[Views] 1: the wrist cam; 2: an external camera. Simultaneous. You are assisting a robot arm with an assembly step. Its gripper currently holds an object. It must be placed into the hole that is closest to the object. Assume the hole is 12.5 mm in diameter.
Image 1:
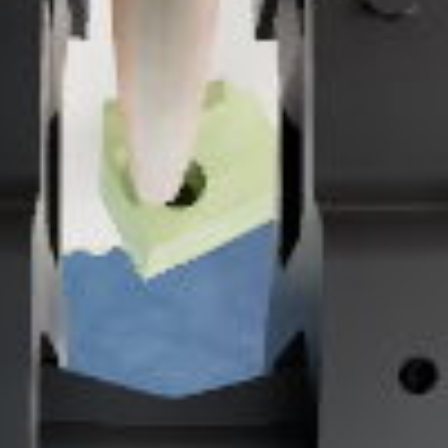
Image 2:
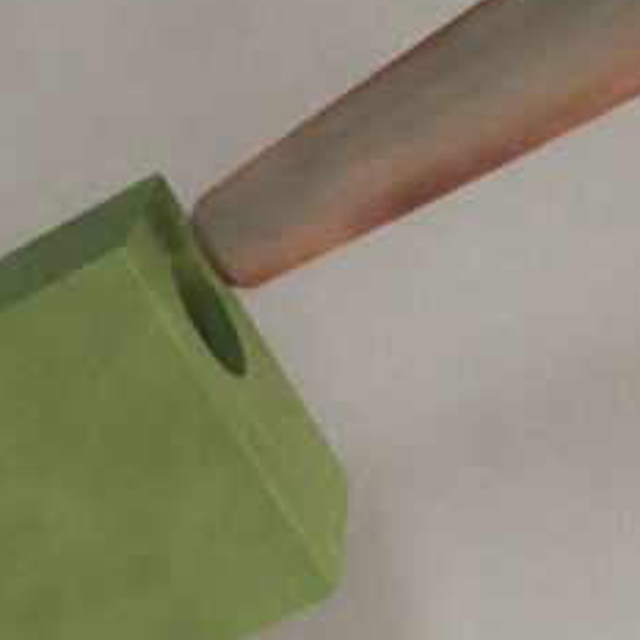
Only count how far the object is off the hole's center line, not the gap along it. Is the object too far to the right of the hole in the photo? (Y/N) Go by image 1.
N

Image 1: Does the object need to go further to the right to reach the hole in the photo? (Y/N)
Y

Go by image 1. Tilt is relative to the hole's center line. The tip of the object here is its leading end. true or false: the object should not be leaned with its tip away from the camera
false

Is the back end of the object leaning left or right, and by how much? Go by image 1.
Left, 4°

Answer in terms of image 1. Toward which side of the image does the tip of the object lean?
Right

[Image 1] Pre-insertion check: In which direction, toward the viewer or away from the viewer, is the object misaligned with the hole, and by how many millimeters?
Toward the viewer, 3.0 mm
